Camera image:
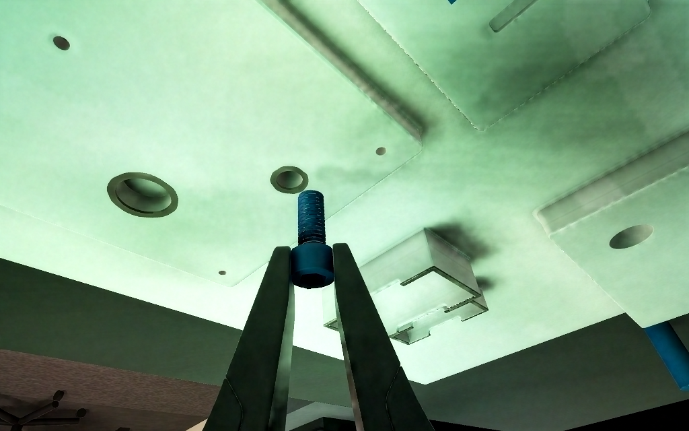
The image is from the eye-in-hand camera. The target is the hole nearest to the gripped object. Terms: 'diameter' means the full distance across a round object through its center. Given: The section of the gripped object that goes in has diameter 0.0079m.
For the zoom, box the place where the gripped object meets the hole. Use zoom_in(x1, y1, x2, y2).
zoom_in(150, 80, 370, 300)
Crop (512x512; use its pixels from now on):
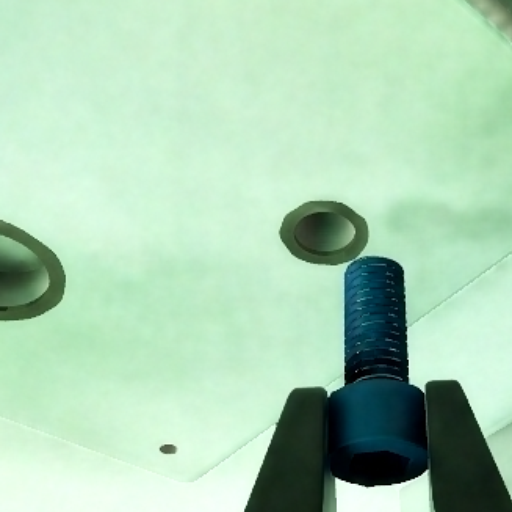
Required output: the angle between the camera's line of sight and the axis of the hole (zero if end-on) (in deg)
44°
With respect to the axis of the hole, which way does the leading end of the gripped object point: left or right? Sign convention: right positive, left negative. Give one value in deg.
1
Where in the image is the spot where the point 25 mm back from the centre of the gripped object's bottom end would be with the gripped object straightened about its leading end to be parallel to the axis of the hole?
[380, 431]
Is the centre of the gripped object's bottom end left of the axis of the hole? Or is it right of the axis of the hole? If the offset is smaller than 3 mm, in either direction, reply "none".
right
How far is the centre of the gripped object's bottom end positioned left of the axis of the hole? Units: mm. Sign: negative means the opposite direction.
-7
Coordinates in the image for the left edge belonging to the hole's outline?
[293, 234]
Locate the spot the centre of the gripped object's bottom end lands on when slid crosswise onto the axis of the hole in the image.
[324, 300]
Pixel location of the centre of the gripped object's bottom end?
[374, 272]
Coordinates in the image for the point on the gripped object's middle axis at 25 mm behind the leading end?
[378, 442]
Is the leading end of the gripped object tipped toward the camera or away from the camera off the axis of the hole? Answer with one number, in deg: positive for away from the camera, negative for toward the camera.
-5
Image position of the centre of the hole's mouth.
[324, 234]
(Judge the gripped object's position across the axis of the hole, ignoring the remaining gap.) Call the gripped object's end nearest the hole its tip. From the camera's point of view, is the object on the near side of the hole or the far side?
The near side.
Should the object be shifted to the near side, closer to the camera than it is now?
No
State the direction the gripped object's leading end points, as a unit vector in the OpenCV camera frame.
[-0.07, -0.82, 0.57]
